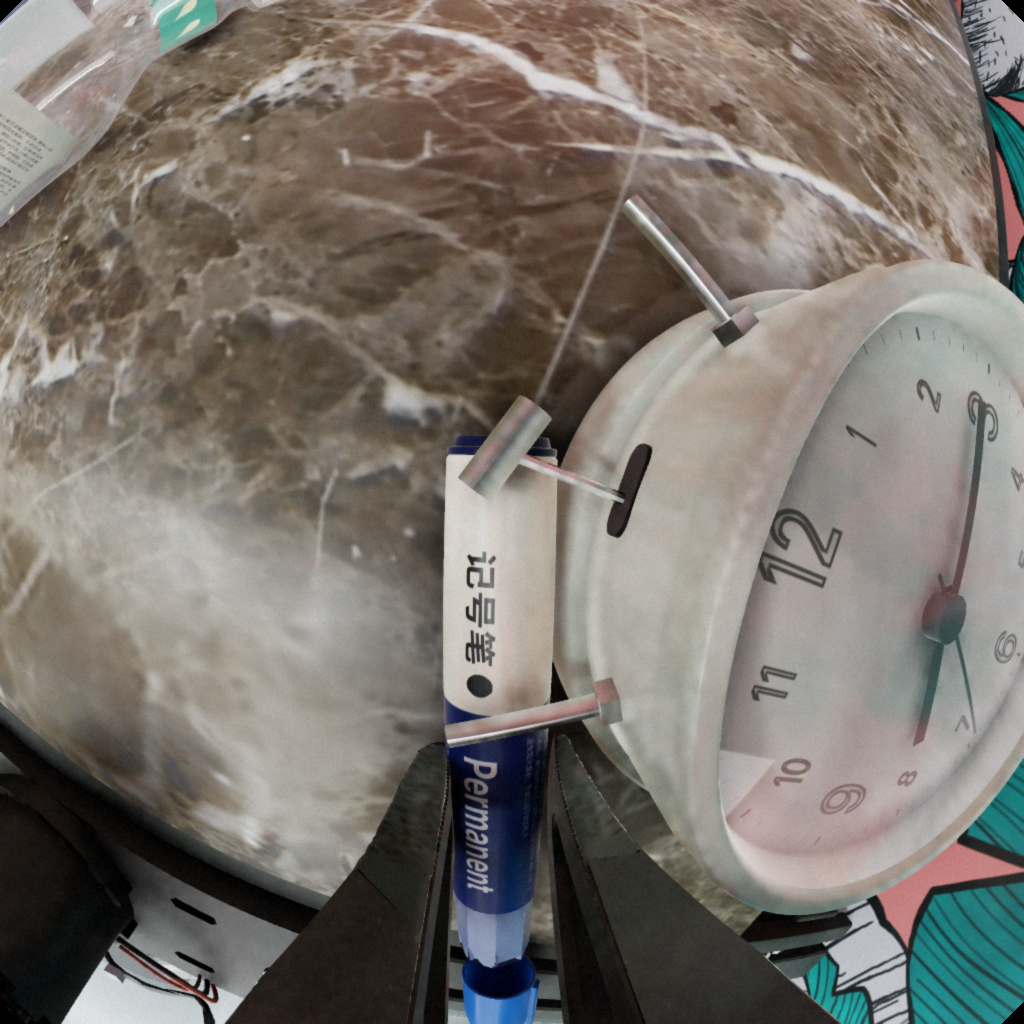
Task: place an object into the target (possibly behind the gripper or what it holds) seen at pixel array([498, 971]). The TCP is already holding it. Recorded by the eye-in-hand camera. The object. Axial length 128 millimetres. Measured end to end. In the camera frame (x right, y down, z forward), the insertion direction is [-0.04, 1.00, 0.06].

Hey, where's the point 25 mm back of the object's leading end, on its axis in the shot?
[494, 890]
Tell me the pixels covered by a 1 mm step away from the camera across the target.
2.6
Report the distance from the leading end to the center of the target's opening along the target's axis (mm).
14.2
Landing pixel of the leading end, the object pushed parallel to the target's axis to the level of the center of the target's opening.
[493, 967]
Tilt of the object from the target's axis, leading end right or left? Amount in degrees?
1 deg right
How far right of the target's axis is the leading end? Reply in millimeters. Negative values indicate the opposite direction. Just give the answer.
-1.6
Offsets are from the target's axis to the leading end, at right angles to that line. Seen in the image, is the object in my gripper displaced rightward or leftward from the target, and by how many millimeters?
Leftward, 1.6 mm
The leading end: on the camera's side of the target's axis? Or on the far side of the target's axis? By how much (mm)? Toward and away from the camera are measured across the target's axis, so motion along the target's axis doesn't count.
1.6 mm to the far side
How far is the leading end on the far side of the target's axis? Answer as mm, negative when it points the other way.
1.6
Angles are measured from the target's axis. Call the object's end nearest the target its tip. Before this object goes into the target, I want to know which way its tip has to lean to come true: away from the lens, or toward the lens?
Toward the lens
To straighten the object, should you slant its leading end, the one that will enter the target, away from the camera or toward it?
toward
